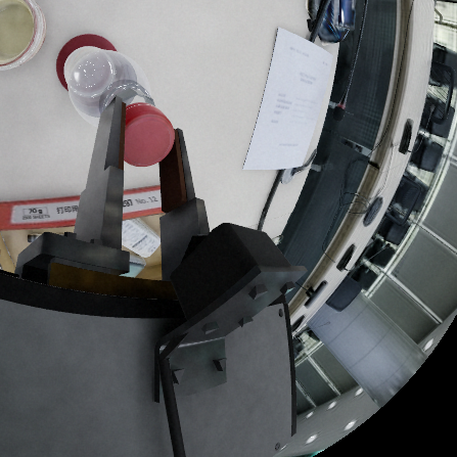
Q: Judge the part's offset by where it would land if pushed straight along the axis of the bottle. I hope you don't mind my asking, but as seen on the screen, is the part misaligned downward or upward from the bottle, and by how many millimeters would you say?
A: Downward, 6.6 mm

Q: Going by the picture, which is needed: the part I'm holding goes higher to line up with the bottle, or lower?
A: higher

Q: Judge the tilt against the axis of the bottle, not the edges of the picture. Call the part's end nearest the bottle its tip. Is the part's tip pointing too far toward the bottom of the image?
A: No

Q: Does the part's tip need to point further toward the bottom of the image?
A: Yes
